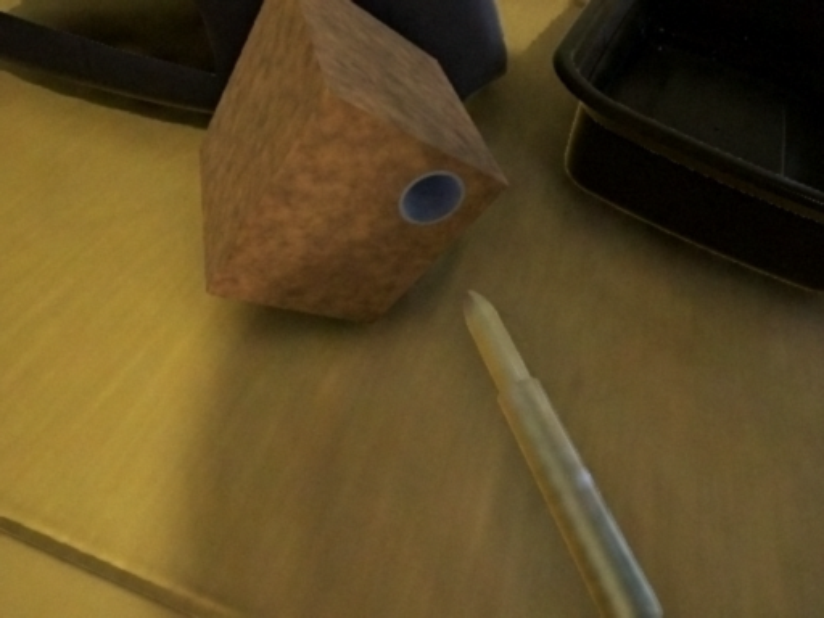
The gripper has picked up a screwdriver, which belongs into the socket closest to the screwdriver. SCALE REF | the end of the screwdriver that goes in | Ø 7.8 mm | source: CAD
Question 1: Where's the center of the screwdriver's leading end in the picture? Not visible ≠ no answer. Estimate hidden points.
(468, 291)
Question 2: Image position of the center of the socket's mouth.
(432, 199)
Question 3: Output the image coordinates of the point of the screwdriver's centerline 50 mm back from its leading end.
(607, 564)
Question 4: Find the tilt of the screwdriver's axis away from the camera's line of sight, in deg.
60 deg
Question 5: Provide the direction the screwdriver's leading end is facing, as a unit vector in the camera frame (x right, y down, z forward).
[-0.34, -0.79, 0.51]
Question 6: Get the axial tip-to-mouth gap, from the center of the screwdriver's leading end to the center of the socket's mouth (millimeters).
24.5 mm
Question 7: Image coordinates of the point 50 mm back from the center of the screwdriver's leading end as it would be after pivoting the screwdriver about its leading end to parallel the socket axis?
(589, 572)
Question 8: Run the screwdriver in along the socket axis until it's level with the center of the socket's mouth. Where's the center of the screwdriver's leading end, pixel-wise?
(431, 206)
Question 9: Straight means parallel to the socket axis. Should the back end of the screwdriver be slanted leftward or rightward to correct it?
It should be slanted leftward.
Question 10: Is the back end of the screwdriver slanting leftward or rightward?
It slants rightward.
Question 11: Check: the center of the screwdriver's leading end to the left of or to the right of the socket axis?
Left
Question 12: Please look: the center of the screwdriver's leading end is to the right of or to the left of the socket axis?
Left
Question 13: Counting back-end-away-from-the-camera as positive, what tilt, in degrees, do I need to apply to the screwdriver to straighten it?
-2 degrees
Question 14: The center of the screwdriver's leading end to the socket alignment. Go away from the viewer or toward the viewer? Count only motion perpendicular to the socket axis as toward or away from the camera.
Toward
